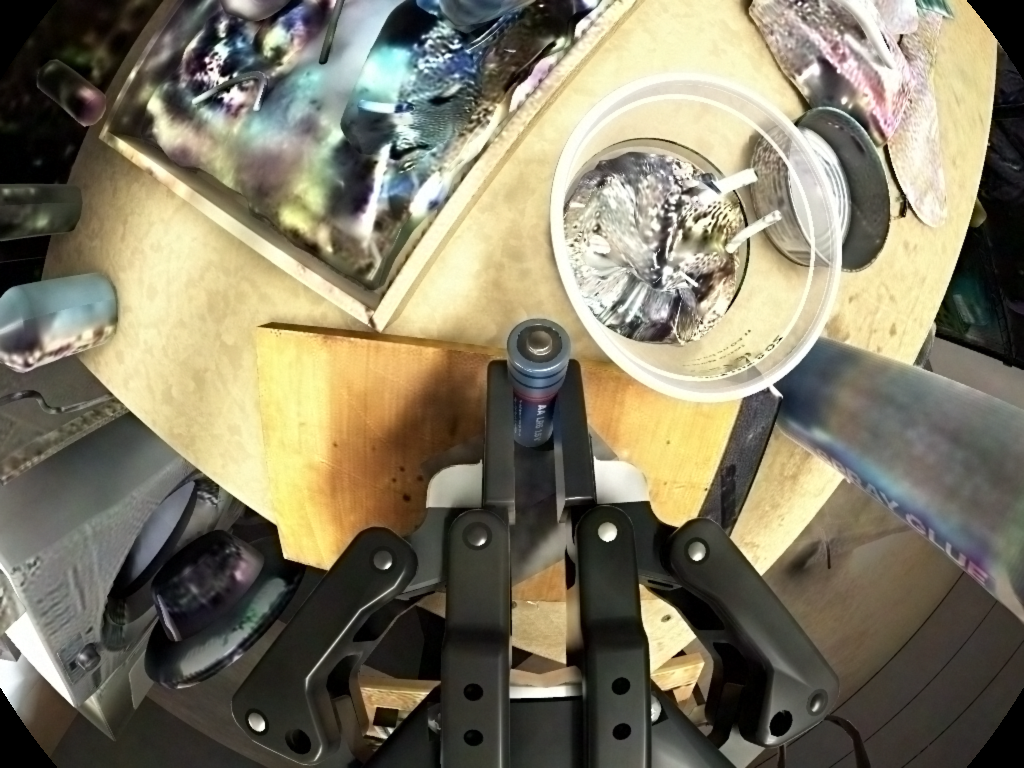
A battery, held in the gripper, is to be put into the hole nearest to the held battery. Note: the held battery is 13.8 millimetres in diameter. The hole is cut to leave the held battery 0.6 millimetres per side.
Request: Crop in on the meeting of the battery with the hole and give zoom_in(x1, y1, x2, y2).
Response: zoom_in(400, 290, 600, 490)
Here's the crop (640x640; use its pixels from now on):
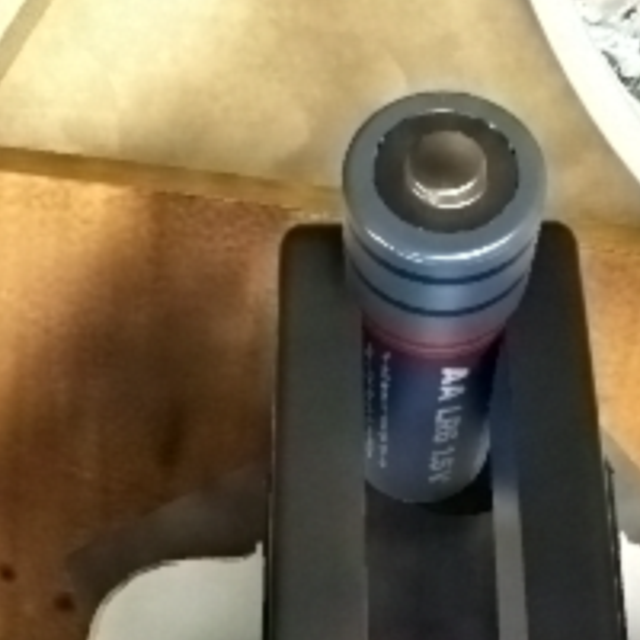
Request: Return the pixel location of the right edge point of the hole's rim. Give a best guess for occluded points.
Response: (540, 437)
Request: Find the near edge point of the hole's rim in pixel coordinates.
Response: (482, 513)
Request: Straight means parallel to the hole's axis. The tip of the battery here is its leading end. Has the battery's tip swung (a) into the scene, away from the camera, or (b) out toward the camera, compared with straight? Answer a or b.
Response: a
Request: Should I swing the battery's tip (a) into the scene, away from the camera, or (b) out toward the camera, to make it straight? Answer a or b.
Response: b
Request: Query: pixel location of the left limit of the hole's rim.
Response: (394, 473)
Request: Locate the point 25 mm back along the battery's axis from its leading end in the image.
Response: (430, 329)
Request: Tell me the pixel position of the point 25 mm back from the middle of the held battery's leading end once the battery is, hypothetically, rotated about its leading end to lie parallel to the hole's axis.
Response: (370, 254)
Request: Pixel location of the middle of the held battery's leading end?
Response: (419, 439)
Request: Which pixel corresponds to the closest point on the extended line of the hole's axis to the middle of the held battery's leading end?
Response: (463, 440)
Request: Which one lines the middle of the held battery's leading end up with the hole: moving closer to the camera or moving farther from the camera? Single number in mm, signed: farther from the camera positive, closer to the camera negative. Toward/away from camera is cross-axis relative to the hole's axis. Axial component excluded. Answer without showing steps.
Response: -1.6
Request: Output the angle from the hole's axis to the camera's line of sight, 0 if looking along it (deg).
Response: 40
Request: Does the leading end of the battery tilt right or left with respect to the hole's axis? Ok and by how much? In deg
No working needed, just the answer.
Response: 8° left
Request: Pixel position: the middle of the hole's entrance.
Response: (467, 455)
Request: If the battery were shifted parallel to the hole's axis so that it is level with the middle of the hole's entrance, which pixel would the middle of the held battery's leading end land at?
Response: (423, 454)
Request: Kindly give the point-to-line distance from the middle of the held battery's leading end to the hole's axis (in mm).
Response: 4.5
